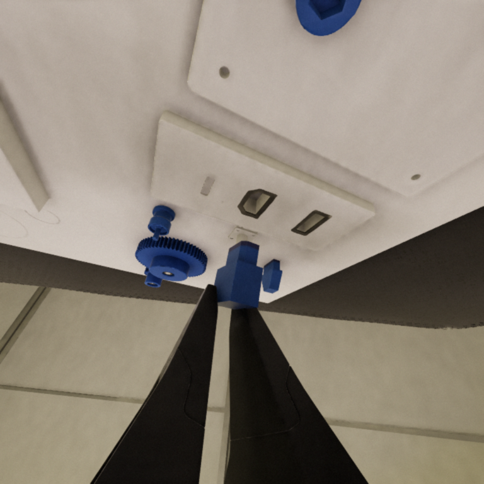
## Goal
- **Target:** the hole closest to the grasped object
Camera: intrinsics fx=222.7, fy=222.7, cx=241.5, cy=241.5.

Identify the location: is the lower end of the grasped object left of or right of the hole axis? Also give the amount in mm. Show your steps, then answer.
Leading end at (242, 247), hole at (255, 203)
Gap along the axis ≈ 32.1 mm
Pushed straight in, it lands at (248, 195)
Its miss has a component of 7.7 px left
Scale that way ≈ 1.85 px/mm
Offset = 7.7 / 1.85 = 4.2 mm
Answer: 4.2 mm left
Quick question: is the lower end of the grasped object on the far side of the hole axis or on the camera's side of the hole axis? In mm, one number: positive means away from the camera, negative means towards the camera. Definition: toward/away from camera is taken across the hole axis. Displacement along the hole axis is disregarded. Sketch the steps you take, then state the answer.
Leading end at (242, 247), hole at (255, 203)
Gap along the axis ≈ 32.1 mm
Pushed straight in, it lands at (248, 195)
Its miss has a component of 8.0 px towards the camera
Scale that way ≈ 1.26 px/mm
Offset = 8.0 / 1.26 = 6.3 mm
Answer: -6.3
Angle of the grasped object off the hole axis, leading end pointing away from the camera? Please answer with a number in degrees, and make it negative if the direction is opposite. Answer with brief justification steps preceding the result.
Leading end at (242, 247)
20 mm back along its center line: (234, 291)
If it were straight, that would be at (238, 289)
The difference has a component of 2.1 px away from the camera
At about 0.8 px/mm, that's 2.1 / 0.8 = 2.6 mm
Its rear end leans asin(2.6 / 20) = 7° that way, so its leading end points towards the camera
Answer: -7
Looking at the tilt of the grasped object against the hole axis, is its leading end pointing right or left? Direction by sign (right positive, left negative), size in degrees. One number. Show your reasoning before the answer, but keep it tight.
Leading end at (242, 247)
20 mm back along its center line: (234, 291)
If it were straight, that would be at (238, 289)
The difference has a component of 3.4 px left
At about 2.42 px/mm, that's 3.4 / 2.42 = 1.4 mm
Its rear end leans asin(1.4 / 20) = 4° that way, so its leading end points right
Answer: 4
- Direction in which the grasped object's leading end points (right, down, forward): [0.17, -0.90, 0.40]
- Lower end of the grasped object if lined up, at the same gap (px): (250, 255)
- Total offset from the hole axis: 7.6 mm
